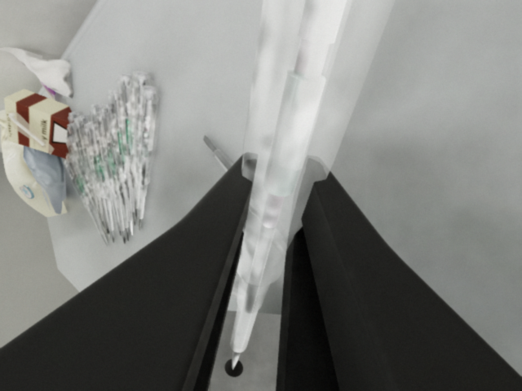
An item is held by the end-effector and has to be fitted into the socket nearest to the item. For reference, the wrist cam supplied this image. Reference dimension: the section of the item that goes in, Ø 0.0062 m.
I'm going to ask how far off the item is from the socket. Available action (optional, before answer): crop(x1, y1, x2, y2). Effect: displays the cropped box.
crop(170, 281, 280, 391)
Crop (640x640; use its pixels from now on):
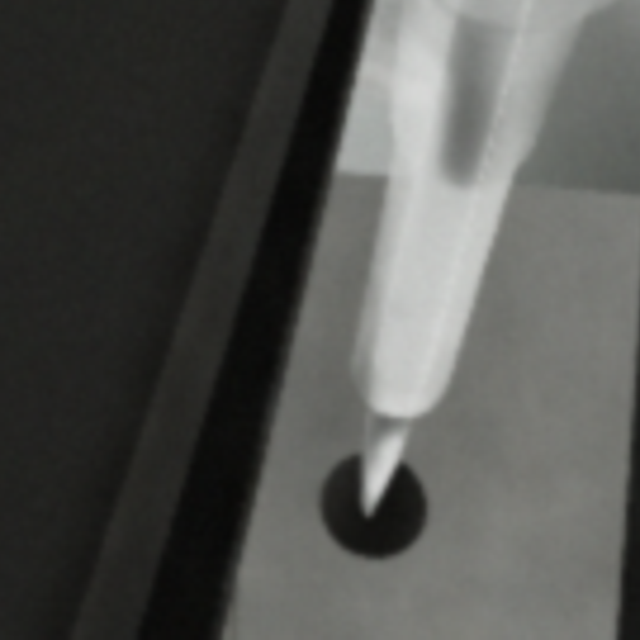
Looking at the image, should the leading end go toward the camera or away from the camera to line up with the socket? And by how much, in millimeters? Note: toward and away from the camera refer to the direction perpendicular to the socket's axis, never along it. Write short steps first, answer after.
Leading end at (372, 482), socket at (373, 504)
Gap along the axis ≈ 2.3 mm
Pushed straight in, it lands at (366, 503)
Its miss has a component of 1.7 px toward the camera
Scale that way ≈ 14.42 px/mm
Offset = 1.7 / 14.42 = 0.1 mm
Answer: away, 0.1 mm
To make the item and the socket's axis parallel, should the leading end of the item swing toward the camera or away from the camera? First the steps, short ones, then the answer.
If it were straight, the item would be seen about 33° from end-on
It's seen about 22° from end-on
Its rear end leans 33 - 22 = 11° toward the camera, so its leading end points away from the camera
Answer: toward
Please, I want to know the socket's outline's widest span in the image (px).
110 px
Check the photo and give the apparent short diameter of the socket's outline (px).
104 px
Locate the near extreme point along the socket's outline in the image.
(358, 556)
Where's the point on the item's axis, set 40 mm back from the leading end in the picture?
(452, 162)
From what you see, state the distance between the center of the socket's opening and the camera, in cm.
13.6 cm
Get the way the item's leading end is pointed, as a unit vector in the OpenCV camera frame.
[-0.16, 0.76, 0.62]
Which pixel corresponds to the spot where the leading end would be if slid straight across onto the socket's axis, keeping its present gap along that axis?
(379, 483)
